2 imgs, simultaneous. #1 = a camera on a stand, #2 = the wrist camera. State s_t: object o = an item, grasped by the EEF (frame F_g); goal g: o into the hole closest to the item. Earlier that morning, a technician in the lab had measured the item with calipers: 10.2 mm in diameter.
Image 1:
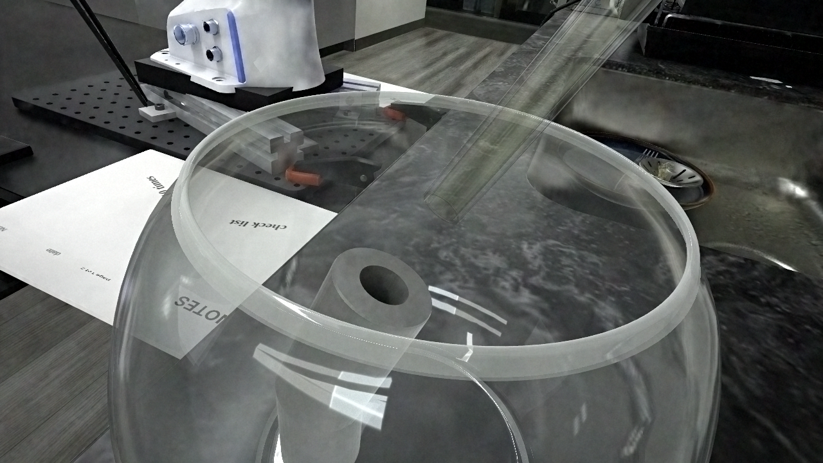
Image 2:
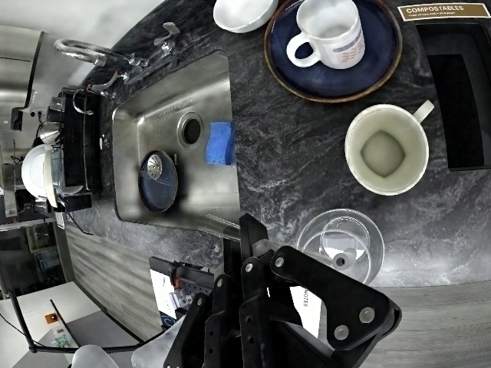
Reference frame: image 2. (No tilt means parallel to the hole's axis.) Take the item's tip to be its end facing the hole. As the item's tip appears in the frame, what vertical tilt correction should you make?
Tip tilted up

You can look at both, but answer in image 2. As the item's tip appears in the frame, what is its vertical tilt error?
Tip tilted down

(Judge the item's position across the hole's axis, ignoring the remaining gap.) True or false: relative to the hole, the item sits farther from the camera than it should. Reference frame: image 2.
True

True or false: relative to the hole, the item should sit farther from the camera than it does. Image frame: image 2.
False

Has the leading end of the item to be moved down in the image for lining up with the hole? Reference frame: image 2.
Yes
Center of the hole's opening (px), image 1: [384, 284]
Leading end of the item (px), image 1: [441, 208]
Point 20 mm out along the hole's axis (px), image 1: [426, 215]
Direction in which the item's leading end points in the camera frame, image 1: [-0.56, 0.67, 0.49]
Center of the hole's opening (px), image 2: [340, 261]
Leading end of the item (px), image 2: [329, 261]
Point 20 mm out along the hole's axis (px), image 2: [336, 262]
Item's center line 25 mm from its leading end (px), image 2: [322, 259]
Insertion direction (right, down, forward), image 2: [0.64, 0.24, 0.73]
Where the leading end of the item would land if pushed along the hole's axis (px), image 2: [334, 260]
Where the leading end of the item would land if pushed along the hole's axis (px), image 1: [403, 269]
